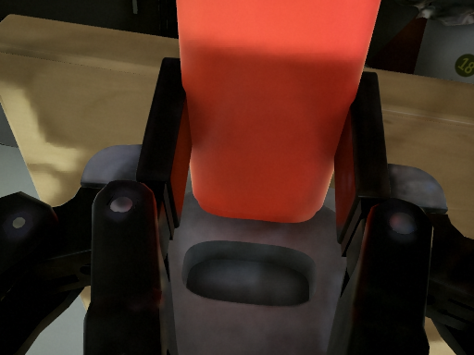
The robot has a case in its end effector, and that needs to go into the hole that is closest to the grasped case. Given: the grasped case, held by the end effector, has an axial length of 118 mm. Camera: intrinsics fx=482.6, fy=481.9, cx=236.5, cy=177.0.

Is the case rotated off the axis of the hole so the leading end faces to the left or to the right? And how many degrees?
0 degrees
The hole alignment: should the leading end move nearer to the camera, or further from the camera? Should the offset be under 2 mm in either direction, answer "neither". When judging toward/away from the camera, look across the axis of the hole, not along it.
Nearer
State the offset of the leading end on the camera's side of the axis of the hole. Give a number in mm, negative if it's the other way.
-24
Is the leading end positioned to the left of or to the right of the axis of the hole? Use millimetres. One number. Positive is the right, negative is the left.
0
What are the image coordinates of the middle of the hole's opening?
(249, 272)
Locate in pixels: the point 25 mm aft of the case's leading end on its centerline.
(261, 155)
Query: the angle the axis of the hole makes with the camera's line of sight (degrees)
20
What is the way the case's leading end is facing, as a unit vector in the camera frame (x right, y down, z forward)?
[-0.01, 0.52, 0.85]
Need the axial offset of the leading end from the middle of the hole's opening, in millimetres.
8
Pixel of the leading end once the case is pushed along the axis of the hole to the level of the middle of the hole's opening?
(256, 207)
